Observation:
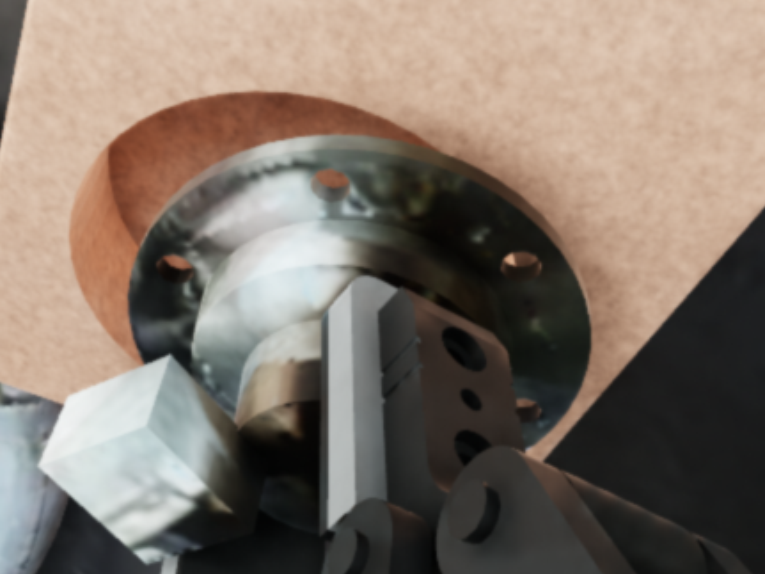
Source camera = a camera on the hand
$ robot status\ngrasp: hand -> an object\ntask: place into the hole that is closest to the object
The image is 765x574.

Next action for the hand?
Tilt the object's rear end 2° further from the camera, pivoting on its leading end. Move the object 12 mm to the left and 5 mm further from the camera. Then push it straight in.
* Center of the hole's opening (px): (287, 283)
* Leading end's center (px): (355, 323)
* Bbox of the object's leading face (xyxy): [135, 131, 589, 471]
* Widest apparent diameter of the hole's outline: 454 px
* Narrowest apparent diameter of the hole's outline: 328 px
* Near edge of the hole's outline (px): (321, 97)
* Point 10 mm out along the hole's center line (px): (276, 325)
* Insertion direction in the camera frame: [0.16, -0.66, 0.73]
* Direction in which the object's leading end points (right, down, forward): [0.15, -0.63, 0.76]
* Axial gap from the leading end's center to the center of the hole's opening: 10 mm
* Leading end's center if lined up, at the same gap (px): (276, 327)
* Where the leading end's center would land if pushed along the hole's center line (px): (363, 278)
